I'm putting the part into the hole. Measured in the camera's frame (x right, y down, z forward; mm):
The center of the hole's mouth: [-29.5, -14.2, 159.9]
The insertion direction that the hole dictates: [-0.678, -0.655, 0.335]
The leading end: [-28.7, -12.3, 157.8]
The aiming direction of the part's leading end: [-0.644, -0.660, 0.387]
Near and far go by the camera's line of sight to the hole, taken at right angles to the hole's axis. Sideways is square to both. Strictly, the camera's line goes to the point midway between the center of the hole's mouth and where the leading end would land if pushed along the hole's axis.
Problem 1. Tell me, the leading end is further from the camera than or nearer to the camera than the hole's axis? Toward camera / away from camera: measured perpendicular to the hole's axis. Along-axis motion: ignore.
Nearer

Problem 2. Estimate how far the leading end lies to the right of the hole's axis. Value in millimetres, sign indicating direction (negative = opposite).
-0.9

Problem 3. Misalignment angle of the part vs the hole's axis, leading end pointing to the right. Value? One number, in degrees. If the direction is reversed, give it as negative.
2

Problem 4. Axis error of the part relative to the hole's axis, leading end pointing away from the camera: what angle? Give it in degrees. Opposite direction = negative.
3
